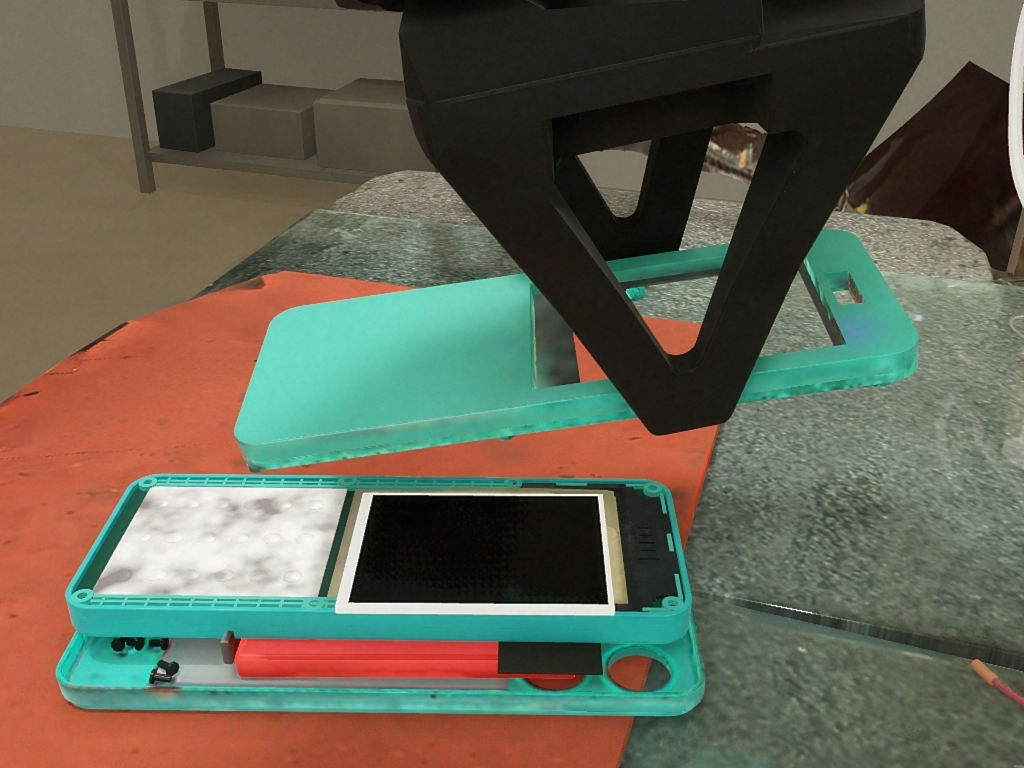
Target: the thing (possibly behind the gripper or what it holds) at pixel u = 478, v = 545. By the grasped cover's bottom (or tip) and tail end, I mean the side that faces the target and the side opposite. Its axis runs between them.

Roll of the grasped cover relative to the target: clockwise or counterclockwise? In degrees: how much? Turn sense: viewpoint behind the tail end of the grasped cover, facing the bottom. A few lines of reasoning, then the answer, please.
Across its bottom, its midline runs from (270, 405) to (858, 320)
Matched to the target, that would run from (271, 400) to (860, 325)
So it's rolled about 2° counterclockwise
So: 2° counterclockwise
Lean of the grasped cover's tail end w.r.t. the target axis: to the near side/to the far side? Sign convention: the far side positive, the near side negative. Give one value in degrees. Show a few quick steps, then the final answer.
If it were straight, the grasped cover would be seen about 64° from end-on
It's seen about 58° from end-on
Its tail end leans 64 - 58 = 6° to the near side, so its bottom points to the far side
So: -6
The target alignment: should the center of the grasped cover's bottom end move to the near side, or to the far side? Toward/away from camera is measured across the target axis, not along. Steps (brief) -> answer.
Bottom at (558, 363), target at (478, 545)
Gap along the axis ≈ 36.9 mm
Pushed straight on, it lands at (555, 516)
Its miss has a component of 29.0 px to the far side
Scale that way ≈ 2.73 px/mm
Offset = 29.0 / 2.73 = 10.6 mm
So: Near side
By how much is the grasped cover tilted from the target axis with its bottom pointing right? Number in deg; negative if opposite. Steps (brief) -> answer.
Bottom at (558, 363)
10 mm back along its center line: (552, 321)
If it were straight, that would be at (560, 318)
The difference has a component of 8.0 px left
At about 5.1 px/mm, that's 8.0 / 5.1 = 1.6 mm
Its tail end leans asin(1.6 / 10) = 9° that way, so its bottom points right
So: 9
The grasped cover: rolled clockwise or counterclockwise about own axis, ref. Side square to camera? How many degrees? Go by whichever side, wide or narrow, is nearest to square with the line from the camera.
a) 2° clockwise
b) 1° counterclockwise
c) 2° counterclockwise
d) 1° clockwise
a
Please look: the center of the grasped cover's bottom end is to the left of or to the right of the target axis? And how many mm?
16.1 mm right
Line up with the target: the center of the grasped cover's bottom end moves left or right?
Left
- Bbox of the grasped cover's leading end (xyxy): [246, 263, 897, 481]
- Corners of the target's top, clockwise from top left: (361, 490), (604, 492), (616, 609), (332, 606)
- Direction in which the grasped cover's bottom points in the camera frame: [0.16, 0.83, 0.54]
